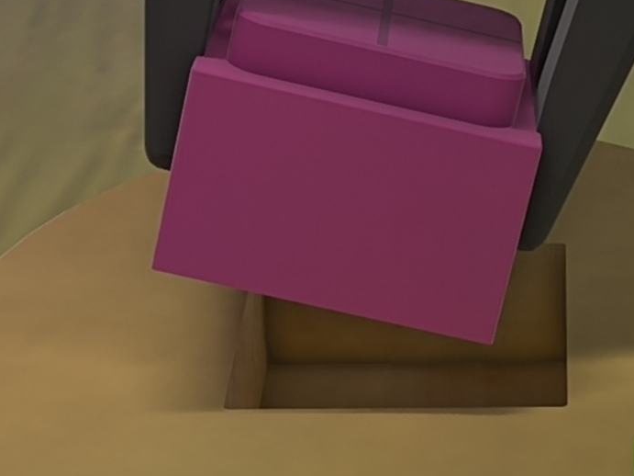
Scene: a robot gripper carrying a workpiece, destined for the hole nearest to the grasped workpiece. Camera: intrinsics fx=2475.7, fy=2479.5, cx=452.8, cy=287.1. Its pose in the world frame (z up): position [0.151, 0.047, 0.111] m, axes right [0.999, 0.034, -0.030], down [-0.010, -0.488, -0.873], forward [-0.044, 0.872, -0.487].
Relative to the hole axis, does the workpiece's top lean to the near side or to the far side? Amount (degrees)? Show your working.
If it were straight, the workpiece would be seen about 62° from end-on
It's seen about 71° from end-on
Its top leans 71 - 62 = 9° to the far side, so its lower end points to the near side
So: 9° to the far side
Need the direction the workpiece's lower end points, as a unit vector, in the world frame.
[-0.25, -0.17, -0.95]
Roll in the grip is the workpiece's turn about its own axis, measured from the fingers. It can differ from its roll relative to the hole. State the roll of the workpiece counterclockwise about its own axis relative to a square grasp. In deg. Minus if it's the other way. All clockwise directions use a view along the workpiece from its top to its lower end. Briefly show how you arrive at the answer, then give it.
Across its lower end, its midline runs from (170,215) to (491,287)
Square in the fingers, that would run from (170,216) to (491,287)
So it's rolled about 0°
So: 0
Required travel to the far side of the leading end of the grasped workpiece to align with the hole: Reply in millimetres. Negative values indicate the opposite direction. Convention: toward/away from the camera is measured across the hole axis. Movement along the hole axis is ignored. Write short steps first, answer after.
Lower end at (331,251), hole at (403,321)
Gap along the axis ≈ 9.6 mm
Pushed straight in, it lands at (336,337)
Its miss has a component of 12.4 px to the near side
Scale that way ≈ 5.05 px/mm
Offset = 12.4 / 5.05 = 2.5 mm
So: 2.5
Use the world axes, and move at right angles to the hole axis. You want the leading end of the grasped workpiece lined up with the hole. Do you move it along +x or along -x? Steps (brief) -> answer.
Move right ≈ 6.7 mm, along [1.00, 0.09, 0.00]
Move to the far side ≈ 2.5 mm, along [-0.09, 1.00, 0.00]
x: 6.7 × 1.0 + 2.5 × -0.09 = 6.5 mm
So: +x
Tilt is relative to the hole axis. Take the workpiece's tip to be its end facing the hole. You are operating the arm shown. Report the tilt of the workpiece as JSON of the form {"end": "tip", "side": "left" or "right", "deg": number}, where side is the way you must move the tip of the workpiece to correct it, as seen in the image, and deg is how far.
{"end": "tip", "side": "right", "deg": 15}
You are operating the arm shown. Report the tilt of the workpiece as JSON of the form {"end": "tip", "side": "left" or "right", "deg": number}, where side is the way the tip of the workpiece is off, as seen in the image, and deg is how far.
{"end": "tip", "side": "left", "deg": 15}
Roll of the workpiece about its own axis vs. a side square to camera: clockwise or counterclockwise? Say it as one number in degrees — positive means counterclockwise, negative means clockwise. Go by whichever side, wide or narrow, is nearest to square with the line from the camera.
1
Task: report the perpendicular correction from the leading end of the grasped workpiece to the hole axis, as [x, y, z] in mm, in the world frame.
[6.5, 3.1, 0.0]
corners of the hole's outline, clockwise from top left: (258,246), (565,243), (567,406), (222,409)
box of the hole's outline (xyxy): [222, 243, 567, 409]
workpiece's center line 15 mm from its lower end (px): (364,105)
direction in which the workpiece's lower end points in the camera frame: [-0.23, 0.92, 0.32]
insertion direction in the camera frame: [0.03, 0.87, 0.49]
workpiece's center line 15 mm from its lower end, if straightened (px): (322,111)
